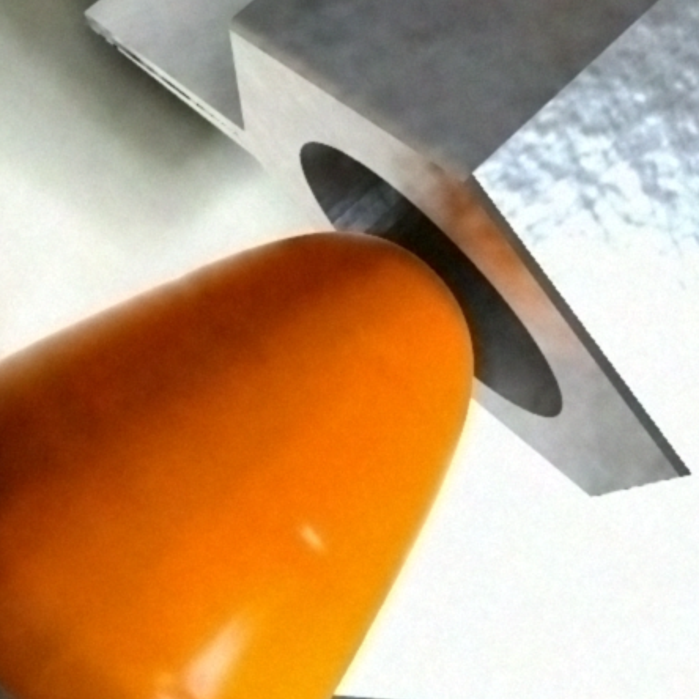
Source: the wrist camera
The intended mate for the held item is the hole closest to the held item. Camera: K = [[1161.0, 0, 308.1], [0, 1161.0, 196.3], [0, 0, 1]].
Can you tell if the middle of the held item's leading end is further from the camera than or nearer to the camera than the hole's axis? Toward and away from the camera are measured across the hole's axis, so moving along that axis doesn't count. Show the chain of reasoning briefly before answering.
Leading end at (434, 276), hole at (424, 281)
Gap along the axis ≈ 1.0 mm
Pushed straight in, it lands at (444, 267)
Its miss has a component of 24.4 px nearer to the camera
Scale that way ≈ 3.09 px/mm
Offset = 24.4 / 3.09 = 7.9 mm
Answer: nearer

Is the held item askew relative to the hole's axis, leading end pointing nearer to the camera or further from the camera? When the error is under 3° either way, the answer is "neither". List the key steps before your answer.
Leading end at (434, 276)
30 mm back along its center line: (119, 569)
If it were straight, that would be at (120, 572)
The difference has a component of 1.1 px further from the camera
At about 1.84 px/mm, that's 1.1 / 1.84 = 0.6 mm
Its tail end leans asin(0.6 / 30) = 1° that way, so its leading end points nearer to the camera
Answer: neither

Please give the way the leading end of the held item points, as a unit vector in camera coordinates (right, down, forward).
[0.74, -0.65, 0.18]
